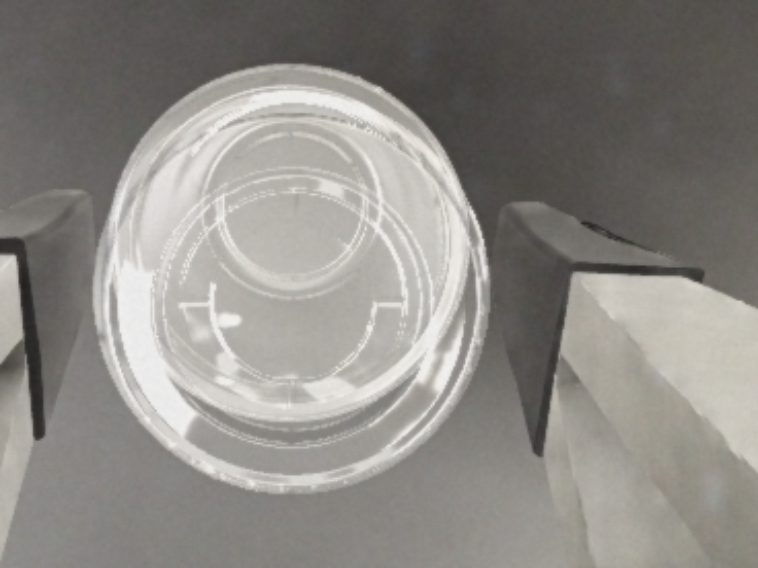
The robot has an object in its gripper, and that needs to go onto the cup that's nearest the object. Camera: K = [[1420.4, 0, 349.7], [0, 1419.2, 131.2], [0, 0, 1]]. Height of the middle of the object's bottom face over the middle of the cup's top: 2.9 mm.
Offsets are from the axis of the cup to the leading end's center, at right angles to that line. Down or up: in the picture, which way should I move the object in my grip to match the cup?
up

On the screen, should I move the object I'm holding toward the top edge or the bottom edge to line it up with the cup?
top
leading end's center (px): (292, 293)
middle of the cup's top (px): (289, 246)
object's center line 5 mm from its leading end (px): (292, 301)
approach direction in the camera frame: [-0.03, -0.08, 1.00]
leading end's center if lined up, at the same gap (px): (289, 250)
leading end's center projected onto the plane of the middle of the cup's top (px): (292, 289)
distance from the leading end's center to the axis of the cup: 5.3 mm
